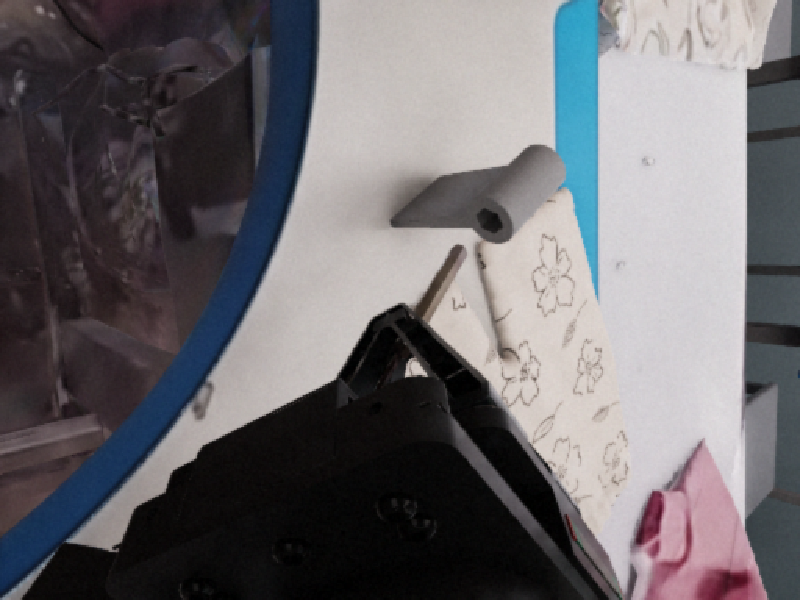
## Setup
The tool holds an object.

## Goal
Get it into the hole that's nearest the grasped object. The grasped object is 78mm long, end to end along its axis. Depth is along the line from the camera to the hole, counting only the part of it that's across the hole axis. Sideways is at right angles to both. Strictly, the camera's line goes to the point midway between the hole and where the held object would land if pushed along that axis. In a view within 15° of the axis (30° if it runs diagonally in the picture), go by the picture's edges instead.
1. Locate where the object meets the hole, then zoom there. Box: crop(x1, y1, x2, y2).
crop(390, 160, 550, 320)
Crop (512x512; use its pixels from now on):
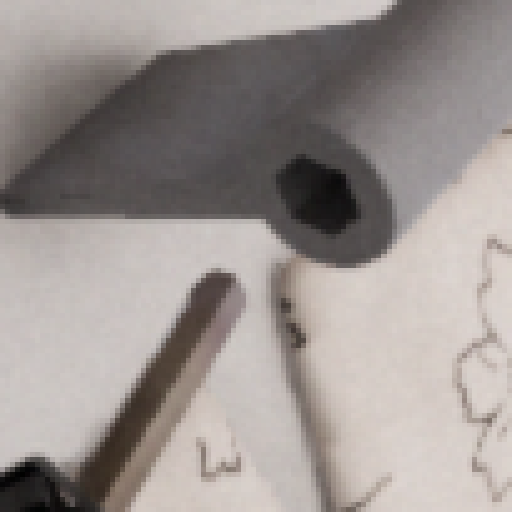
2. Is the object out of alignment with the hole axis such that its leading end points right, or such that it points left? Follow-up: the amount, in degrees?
Left, 11 degrees
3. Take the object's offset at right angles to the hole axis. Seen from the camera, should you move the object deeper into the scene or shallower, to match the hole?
Deeper
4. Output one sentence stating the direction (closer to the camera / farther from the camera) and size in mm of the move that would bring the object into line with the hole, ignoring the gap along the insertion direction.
Move it 2 mm farther from the camera.
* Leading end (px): [224, 286]
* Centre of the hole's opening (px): [317, 196]
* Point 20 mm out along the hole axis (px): [222, 290]
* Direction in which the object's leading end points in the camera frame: [0.45, -0.73, 0.52]
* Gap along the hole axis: 21 mm
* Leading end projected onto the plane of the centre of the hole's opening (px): [322, 188]
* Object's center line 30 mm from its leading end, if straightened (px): [63, 447]
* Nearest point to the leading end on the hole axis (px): [219, 293]
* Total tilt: 12 degrees
